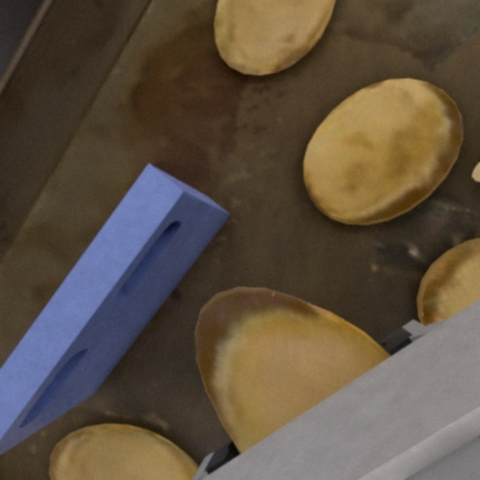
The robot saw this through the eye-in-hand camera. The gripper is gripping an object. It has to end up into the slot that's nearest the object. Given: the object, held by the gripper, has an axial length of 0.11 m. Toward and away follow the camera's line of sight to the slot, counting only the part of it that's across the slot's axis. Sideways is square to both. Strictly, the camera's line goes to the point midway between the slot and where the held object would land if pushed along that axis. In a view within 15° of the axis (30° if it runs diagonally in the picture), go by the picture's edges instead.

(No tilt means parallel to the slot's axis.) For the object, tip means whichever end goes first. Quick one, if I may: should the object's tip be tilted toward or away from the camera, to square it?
Away

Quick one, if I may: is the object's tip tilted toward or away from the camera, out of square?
Toward

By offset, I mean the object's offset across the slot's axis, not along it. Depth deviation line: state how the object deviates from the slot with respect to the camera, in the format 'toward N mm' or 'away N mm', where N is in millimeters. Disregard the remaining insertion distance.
toward 8.9 mm

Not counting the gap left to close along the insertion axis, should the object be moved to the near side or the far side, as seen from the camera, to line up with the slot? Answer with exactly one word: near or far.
far

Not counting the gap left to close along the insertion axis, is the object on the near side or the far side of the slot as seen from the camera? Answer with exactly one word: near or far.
near

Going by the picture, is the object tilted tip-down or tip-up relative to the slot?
tip-up

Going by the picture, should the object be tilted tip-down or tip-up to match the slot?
tip-down

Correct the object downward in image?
Yes

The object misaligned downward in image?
No
